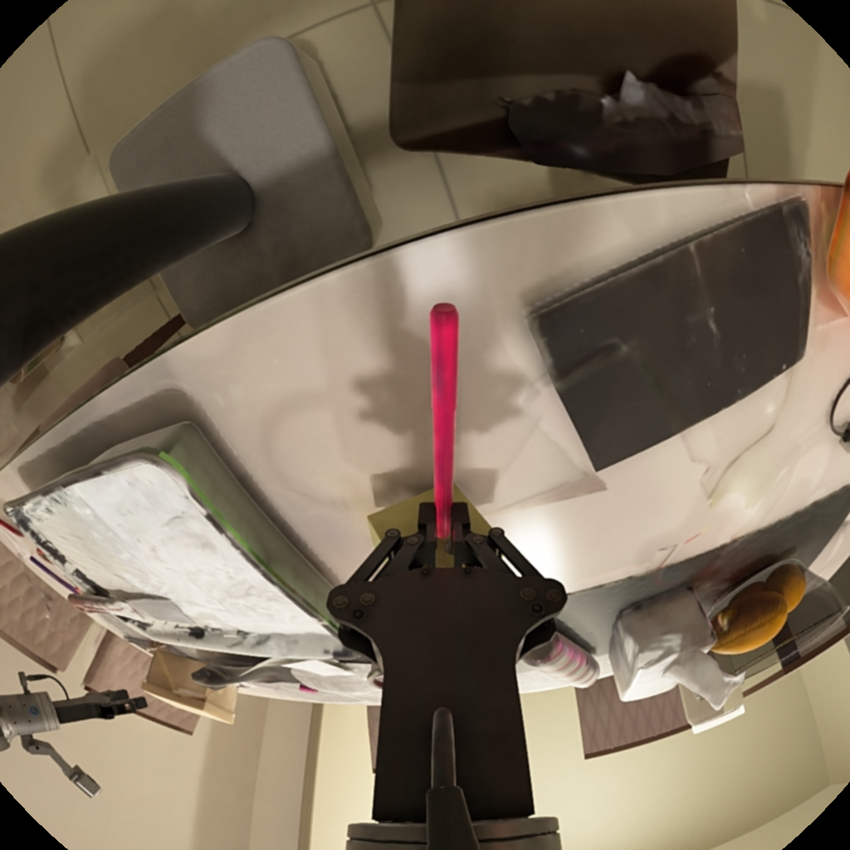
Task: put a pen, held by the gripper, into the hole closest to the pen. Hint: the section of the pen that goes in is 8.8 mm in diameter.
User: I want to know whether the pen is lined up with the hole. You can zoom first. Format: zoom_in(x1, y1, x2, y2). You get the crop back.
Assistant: zoom_in(400, 490, 500, 590)
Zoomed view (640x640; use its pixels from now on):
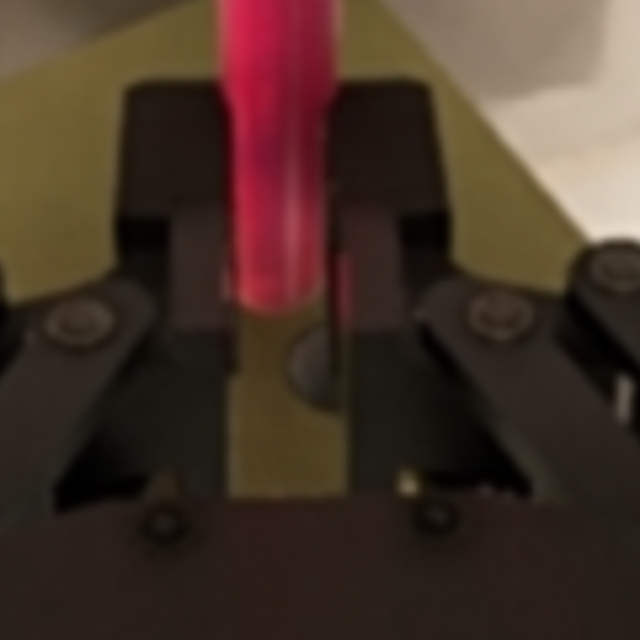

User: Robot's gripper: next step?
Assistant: Tilt the pen's tail end 4 degrees farther from the camera, pivoting on its leading end. Move the pen 6.4 mm right and 3.2 mm closer to the camera. Then slide it straight in.
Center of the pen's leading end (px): [276, 282]
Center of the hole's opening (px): [346, 365]
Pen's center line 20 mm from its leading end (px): [278, 152]
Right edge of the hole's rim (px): [403, 367]
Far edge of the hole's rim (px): [347, 320]
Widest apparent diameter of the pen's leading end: 94 px
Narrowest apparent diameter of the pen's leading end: 78 px
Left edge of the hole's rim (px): [289, 364]
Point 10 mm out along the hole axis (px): [350, 302]
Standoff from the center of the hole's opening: 8.3 mm
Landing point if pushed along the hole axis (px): [275, 334]
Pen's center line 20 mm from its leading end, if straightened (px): [278, 139]
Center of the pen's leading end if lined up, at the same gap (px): [349, 313]
